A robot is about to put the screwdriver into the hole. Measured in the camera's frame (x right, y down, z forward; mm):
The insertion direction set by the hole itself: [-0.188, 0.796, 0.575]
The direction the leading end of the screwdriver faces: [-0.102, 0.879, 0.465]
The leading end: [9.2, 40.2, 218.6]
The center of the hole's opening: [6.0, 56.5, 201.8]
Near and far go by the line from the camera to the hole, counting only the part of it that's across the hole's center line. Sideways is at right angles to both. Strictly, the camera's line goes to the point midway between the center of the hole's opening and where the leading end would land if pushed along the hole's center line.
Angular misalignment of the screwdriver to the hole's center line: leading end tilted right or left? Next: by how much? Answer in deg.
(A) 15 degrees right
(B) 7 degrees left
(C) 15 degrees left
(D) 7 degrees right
D
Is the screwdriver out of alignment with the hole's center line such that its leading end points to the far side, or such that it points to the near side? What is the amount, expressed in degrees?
near side, 6 degrees
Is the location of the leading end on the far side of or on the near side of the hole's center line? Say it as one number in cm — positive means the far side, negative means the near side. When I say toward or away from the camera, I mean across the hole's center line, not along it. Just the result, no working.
2.31
